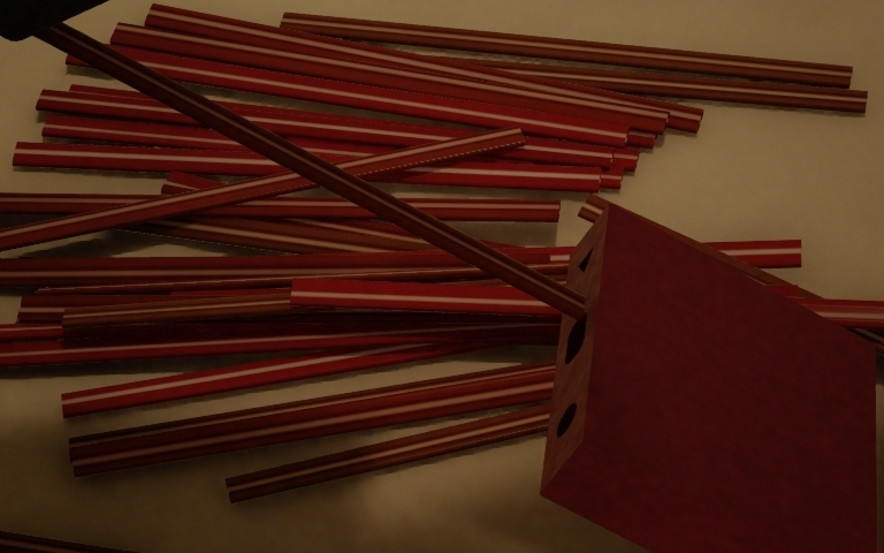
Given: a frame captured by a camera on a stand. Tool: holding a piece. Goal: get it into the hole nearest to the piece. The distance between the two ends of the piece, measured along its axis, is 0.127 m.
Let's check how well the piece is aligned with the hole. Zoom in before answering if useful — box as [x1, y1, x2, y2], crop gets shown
[440, 200, 690, 450]
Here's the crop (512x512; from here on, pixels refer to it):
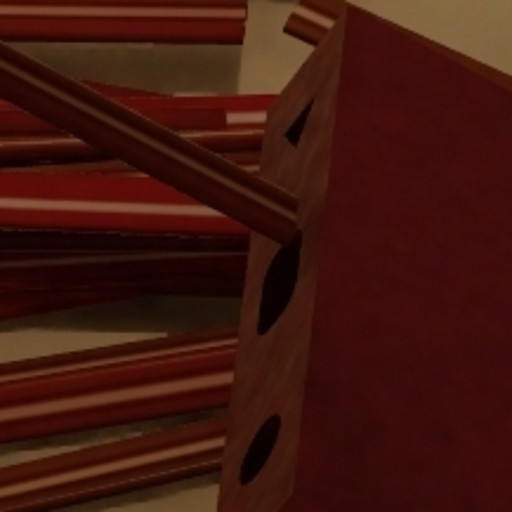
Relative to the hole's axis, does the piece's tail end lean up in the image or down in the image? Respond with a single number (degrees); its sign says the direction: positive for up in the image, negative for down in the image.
0.0
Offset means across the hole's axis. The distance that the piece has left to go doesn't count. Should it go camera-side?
No.
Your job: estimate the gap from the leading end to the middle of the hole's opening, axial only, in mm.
1.9
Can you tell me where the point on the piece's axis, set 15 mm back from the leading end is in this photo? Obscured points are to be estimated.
[135, 140]
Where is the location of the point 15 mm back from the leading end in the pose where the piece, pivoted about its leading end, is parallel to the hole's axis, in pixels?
[135, 140]
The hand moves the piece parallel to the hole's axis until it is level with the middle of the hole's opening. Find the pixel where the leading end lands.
[312, 232]
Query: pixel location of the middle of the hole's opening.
[279, 282]
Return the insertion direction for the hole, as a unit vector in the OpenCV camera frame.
[0.86, 0.45, 0.22]
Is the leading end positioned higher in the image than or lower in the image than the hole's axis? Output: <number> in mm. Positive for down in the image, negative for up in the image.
-4.9
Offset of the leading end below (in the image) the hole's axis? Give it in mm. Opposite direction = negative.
-4.9
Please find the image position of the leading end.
[291, 222]
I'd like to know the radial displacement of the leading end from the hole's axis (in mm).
5.1
